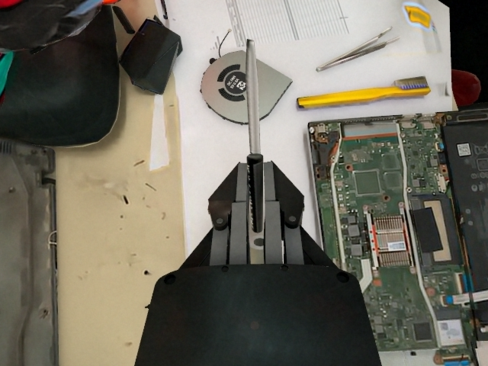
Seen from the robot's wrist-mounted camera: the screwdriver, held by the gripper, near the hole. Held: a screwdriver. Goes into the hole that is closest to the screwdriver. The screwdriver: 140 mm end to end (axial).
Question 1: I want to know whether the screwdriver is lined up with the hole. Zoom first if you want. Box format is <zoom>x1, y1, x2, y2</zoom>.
<zoom>190, 170, 290, 270</zoom>
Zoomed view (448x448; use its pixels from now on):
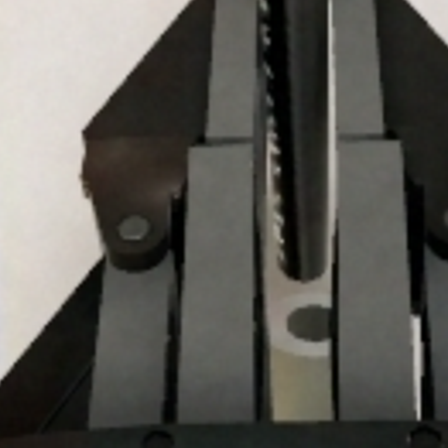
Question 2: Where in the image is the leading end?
[302, 259]
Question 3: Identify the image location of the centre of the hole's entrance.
[314, 323]
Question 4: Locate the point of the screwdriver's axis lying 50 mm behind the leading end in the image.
[293, 48]
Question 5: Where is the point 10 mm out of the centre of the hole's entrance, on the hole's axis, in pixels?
[312, 276]
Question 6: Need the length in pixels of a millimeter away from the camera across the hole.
3.2
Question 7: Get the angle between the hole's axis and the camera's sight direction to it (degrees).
55°
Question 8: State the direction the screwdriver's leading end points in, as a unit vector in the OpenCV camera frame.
[0.06, 0.75, 0.66]
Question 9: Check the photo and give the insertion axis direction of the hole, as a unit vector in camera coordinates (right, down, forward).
[0.05, 0.92, 0.39]
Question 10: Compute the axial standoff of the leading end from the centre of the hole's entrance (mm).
14 mm
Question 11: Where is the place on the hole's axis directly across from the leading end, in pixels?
[312, 257]
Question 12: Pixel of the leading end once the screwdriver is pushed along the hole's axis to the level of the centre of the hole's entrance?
[304, 324]
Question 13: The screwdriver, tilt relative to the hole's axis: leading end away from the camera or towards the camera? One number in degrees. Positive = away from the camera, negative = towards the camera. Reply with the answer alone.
18
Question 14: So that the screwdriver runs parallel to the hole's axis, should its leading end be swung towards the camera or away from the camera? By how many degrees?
Towards, 18°
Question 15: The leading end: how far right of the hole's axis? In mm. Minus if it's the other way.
-2
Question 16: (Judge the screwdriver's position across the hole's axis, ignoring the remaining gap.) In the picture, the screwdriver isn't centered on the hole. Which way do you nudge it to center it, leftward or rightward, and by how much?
Rightward, 2 mm
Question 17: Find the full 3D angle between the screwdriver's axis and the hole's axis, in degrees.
18°
